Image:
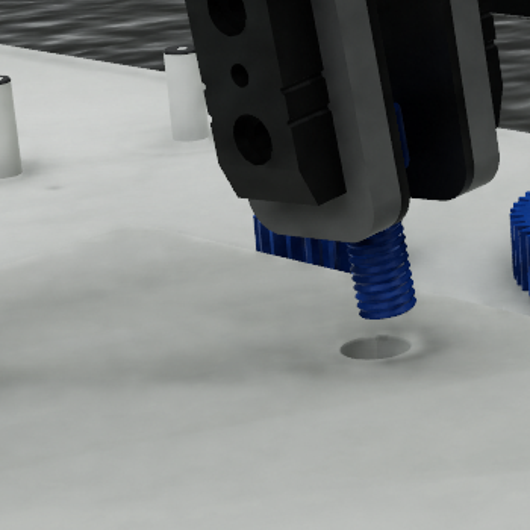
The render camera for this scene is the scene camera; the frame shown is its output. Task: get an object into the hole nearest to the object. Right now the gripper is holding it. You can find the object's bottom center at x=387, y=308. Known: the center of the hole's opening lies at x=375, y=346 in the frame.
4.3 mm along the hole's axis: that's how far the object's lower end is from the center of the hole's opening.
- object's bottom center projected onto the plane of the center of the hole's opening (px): x=390, y=339
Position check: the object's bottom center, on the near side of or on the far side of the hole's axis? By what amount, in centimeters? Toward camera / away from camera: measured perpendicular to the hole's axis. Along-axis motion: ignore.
far side, 0.2 cm
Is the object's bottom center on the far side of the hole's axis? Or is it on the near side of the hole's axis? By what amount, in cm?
far side, 0.2 cm
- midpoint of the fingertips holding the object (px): x=369, y=150
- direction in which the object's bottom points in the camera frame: [0.15, 0.93, 0.33]
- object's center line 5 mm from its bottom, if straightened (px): x=384, y=271
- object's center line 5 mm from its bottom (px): x=381, y=272
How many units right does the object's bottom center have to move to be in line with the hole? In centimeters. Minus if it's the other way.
-0.2
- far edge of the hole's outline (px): x=374, y=334
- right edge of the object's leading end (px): x=417, y=303
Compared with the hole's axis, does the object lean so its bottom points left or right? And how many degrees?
right, 6°
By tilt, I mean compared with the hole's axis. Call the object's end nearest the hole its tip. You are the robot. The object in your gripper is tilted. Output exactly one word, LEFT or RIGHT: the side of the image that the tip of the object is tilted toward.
RIGHT
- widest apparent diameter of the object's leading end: 60 px
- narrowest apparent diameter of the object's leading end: 20 px
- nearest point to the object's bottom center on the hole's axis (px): x=373, y=314
